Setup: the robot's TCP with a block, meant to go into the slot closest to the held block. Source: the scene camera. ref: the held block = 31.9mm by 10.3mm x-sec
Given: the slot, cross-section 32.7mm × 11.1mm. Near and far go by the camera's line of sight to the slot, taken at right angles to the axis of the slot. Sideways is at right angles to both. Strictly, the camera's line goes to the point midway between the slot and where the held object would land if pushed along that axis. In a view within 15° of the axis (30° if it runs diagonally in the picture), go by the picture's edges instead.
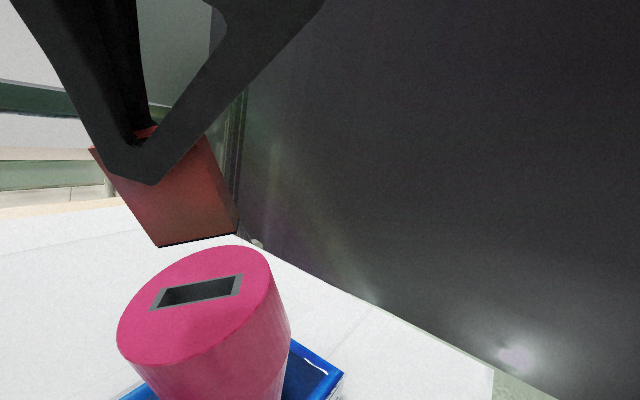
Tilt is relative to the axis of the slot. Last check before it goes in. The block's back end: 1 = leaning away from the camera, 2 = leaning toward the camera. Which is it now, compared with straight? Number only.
2
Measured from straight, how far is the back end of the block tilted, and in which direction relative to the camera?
5°, toward the camera
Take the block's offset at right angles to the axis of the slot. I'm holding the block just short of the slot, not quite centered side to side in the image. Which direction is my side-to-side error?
Rightward.
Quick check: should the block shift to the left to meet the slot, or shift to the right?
It should shift to the left.
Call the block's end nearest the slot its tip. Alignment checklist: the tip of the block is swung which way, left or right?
right
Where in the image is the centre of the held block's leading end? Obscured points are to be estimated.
(200, 232)
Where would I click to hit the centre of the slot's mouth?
(197, 291)
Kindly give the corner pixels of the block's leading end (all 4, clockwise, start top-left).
(166, 232), (240, 217), (237, 233), (157, 249)
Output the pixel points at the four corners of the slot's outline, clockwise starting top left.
(166, 288), (235, 275), (230, 294), (156, 308)
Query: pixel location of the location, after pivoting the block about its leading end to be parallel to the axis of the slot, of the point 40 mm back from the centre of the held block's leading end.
(154, 136)
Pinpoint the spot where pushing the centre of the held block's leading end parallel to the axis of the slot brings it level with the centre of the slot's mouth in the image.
(224, 282)
